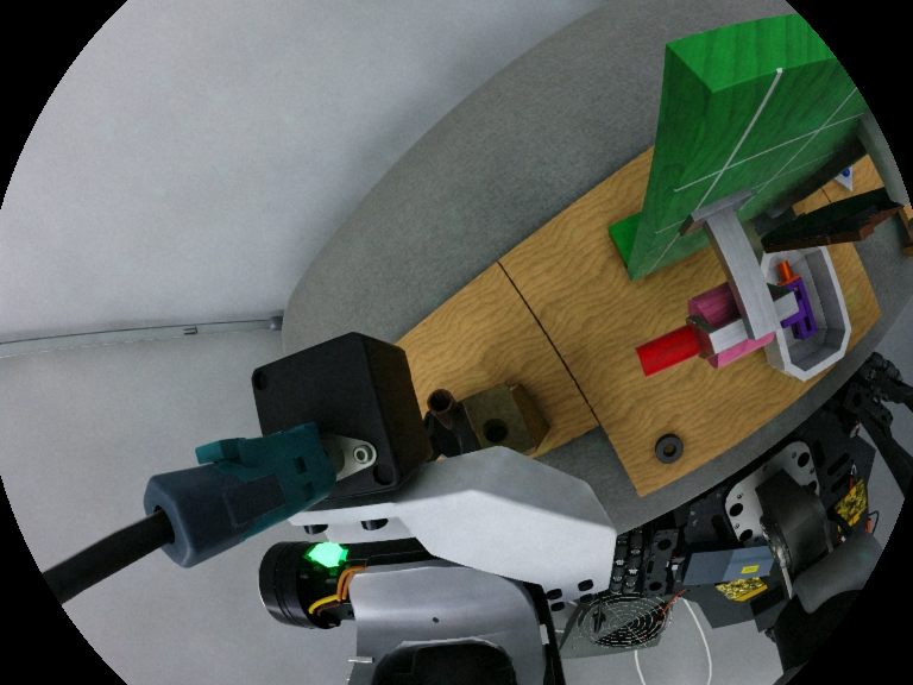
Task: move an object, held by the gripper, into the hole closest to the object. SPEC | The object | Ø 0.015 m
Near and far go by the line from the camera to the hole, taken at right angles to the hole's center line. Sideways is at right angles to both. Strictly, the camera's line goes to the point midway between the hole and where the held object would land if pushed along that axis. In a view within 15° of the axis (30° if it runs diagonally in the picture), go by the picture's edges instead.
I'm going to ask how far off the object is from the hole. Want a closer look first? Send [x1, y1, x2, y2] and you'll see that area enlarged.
[400, 360, 550, 510]
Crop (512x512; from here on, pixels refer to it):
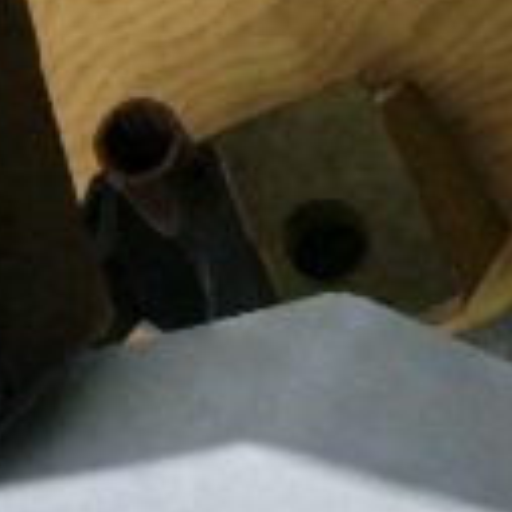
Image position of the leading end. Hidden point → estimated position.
x=182, y=198
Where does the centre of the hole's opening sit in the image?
x=325, y=239
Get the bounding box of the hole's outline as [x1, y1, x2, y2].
[282, 197, 368, 281]
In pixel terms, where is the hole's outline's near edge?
x=346, y=275
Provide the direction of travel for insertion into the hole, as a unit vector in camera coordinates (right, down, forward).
[0.19, 0.49, 0.85]
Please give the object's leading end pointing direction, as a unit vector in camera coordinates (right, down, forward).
[0.24, 0.52, 0.82]
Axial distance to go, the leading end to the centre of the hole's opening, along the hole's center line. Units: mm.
Hard to tell from nearly end-on: probably 10 to 32 mm. A look from the side would settle it.
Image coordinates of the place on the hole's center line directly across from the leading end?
x=320, y=222
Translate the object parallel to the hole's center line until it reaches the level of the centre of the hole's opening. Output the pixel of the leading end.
x=195, y=216
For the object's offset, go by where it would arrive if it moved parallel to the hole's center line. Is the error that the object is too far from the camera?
Yes
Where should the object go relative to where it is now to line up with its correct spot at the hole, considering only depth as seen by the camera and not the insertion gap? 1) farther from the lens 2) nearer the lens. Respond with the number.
2
